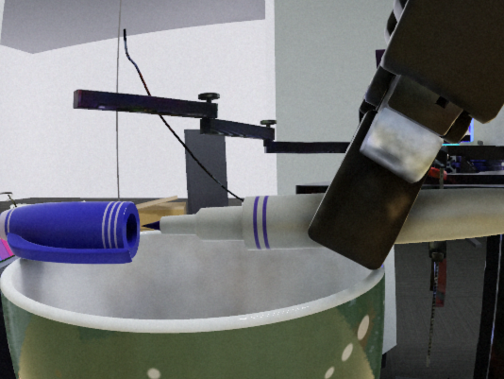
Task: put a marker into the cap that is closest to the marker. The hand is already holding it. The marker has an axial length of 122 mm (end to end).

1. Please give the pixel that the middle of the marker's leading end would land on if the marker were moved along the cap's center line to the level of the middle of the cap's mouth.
(131, 225)
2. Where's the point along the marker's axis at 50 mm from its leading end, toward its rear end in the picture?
(298, 221)
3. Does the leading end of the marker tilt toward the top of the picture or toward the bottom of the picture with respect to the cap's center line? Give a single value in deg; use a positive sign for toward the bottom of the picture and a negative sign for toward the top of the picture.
2
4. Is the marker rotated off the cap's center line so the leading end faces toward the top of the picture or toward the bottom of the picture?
Down
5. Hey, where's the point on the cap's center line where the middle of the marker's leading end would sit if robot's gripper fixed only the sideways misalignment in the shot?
(140, 230)
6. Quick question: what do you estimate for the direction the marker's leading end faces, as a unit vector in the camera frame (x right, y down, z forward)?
[-0.99, 0.05, 0.11]
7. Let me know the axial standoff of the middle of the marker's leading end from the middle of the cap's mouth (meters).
0.003 m
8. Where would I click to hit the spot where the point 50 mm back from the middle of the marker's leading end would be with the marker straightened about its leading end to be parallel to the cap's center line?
(299, 228)
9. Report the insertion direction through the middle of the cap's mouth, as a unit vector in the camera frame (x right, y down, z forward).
[-1.00, -0.01, -0.03]
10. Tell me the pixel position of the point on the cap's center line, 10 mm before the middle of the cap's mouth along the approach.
(161, 231)
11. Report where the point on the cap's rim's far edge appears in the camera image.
(137, 230)
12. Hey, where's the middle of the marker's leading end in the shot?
(140, 225)
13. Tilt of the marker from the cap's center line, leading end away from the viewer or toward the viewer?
Away
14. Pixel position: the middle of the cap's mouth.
(131, 230)
